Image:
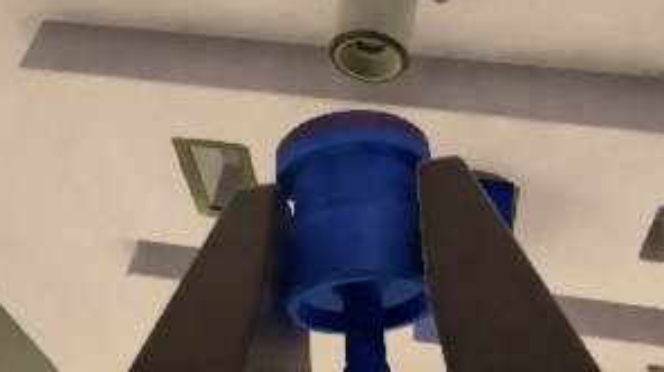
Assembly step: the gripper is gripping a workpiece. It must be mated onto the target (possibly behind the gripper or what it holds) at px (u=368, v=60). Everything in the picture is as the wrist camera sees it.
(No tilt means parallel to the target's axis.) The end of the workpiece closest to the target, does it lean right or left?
It leans left.
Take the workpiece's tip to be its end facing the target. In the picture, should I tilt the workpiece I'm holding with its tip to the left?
No
